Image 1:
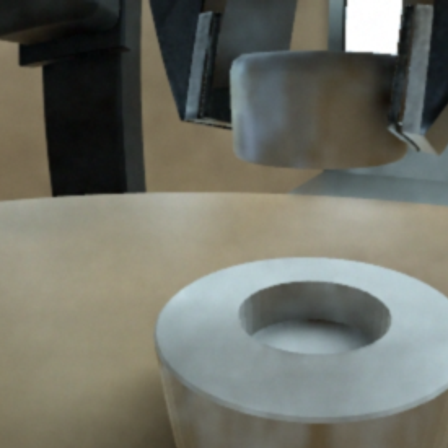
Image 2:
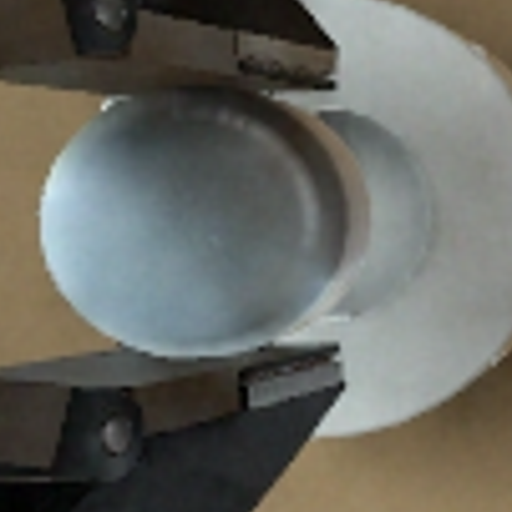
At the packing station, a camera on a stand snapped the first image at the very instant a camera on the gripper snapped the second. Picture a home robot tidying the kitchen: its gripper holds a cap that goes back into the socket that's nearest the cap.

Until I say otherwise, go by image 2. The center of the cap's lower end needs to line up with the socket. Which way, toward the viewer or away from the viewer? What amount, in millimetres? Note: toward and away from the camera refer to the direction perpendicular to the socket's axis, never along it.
Away, 0.8 mm
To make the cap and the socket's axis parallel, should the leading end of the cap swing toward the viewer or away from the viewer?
Toward
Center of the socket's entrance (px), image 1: (314, 311)
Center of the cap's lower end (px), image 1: (320, 148)
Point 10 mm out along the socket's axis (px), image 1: (316, 269)
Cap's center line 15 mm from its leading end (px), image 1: (320, 70)
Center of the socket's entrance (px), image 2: (317, 214)
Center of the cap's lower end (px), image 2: (234, 219)
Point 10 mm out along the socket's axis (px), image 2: (295, 216)
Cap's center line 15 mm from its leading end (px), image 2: (200, 221)
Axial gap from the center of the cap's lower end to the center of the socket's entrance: 34.9 mm
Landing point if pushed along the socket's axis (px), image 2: (323, 212)
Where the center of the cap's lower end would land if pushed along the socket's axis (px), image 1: (314, 313)
